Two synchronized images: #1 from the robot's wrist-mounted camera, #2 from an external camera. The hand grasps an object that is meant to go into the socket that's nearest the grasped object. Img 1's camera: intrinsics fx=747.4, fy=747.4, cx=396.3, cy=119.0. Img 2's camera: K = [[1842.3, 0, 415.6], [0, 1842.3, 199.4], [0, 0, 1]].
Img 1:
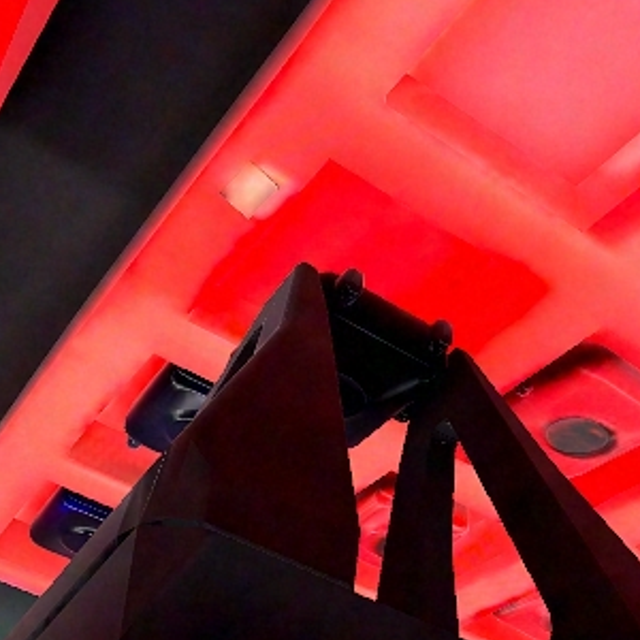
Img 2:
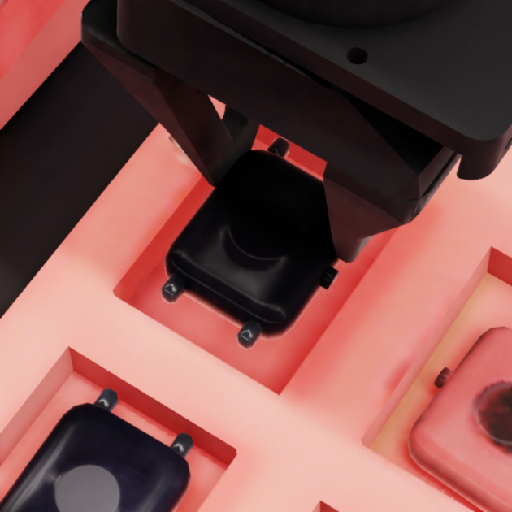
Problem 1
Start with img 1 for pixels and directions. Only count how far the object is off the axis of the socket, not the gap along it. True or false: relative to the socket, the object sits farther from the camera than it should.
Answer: True
